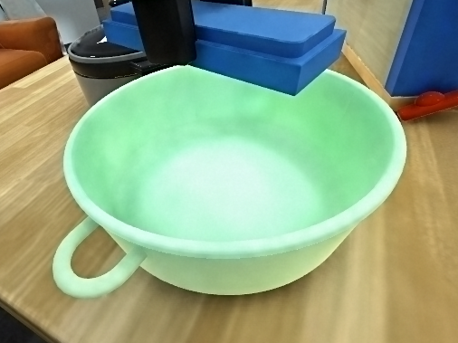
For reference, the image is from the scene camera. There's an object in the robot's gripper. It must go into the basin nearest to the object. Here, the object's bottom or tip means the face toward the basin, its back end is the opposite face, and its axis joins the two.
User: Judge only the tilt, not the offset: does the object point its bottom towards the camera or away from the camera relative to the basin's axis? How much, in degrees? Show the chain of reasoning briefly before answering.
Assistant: If it were straight, the object would be seen about 72° from end-on
It's seen about 69° from end-on
Its back end leans 72 - 69 = 3° towards the camera, so its bottom points away from the camera
Answer: 3° away

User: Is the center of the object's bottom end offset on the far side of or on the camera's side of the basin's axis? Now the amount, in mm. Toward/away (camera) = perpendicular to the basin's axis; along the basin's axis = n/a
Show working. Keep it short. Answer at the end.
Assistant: Bottom at (202, 48), basin at (214, 115)
Gap along the axis ≈ 35.9 mm
Pushed straight in, it lands at (208, 121)
Its miss has a component of 5.5 px towards the camera
Scale that way ≈ 1.05 px/mm
Offset = 5.5 / 1.05 = 5.2 mm
Answer: 5.2 mm to the camera's side

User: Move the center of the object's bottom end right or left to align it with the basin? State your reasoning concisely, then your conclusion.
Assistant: Bottom at (202, 48), basin at (214, 115)
Gap along the axis ≈ 35.9 mm
Pushed straight in, it lands at (208, 121)
Its miss has a component of 6.4 px left
Scale that way ≈ 2.03 px/mm
Offset = 6.4 / 2.03 = 3.2 mm
Answer: Right

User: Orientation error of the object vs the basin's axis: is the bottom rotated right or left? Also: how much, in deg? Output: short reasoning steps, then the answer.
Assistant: Bottom at (202, 48)
10 mm back along its center line: (202, 23)
If it were straight, that would be at (200, 23)
The difference has a component of 1.2 px right
At about 2.56 px/mm, that's 1.2 / 2.56 = 0.5 mm
Its back end leans asin(0.5 / 10) = 3° that way, so its bottom points left
Answer: 3° left

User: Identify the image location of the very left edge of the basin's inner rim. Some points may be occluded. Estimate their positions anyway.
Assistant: (78, 127)

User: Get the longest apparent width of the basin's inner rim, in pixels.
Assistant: 323

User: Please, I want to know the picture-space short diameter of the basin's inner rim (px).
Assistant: 179

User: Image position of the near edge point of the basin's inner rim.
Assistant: (226, 241)

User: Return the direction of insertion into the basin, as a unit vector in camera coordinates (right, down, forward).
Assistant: [0.15, 0.79, 0.60]

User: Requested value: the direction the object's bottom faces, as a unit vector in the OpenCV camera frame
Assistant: [0.11, 0.76, 0.64]
